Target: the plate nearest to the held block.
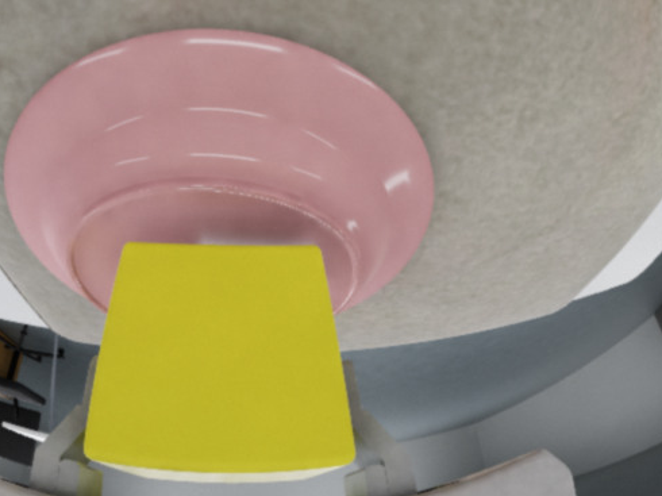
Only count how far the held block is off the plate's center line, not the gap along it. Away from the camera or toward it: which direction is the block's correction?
Away from the camera.
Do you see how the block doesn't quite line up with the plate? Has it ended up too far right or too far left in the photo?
It's ended up too far right.
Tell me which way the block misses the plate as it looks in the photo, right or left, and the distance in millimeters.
Right, 4.5 millimeters
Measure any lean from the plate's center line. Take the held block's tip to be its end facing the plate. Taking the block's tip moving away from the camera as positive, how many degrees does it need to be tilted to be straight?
-2°
